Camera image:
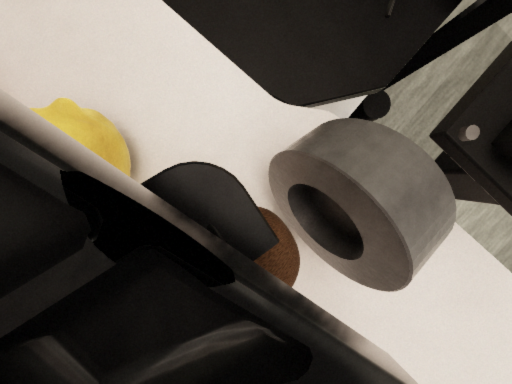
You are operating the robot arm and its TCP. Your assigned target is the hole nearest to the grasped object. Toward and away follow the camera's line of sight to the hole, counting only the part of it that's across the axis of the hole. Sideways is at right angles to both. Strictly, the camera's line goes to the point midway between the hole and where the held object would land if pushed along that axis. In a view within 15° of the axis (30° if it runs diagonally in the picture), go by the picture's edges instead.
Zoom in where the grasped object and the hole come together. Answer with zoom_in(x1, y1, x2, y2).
zoom_in(230, 100, 440, 310)
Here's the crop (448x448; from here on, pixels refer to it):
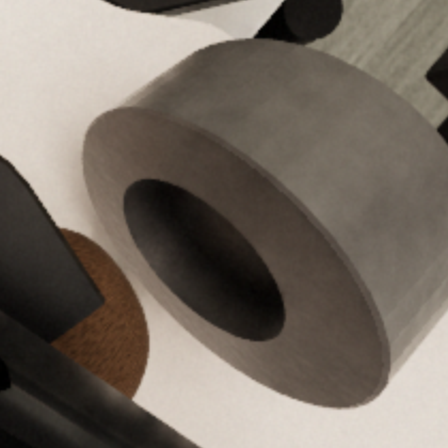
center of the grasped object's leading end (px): (122, 278)
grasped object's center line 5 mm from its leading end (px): (106, 289)
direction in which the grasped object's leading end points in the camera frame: [0.85, -0.51, 0.15]
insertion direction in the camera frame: [0.78, -0.56, 0.28]
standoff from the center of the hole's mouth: 1.90 cm
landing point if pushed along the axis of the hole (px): (174, 235)
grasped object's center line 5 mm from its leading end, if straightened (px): (108, 290)

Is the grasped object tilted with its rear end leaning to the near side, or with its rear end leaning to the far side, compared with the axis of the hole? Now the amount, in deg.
6° to the far side

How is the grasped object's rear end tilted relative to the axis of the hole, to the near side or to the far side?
far side

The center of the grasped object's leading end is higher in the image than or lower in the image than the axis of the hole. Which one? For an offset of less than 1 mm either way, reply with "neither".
higher

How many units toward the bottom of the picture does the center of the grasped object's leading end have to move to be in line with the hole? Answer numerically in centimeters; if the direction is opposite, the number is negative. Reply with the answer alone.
0.78

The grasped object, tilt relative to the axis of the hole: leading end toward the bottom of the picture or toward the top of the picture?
down

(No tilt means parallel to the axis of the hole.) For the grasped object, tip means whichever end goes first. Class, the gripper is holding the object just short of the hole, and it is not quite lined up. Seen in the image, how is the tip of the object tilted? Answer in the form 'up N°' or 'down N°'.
down 7°
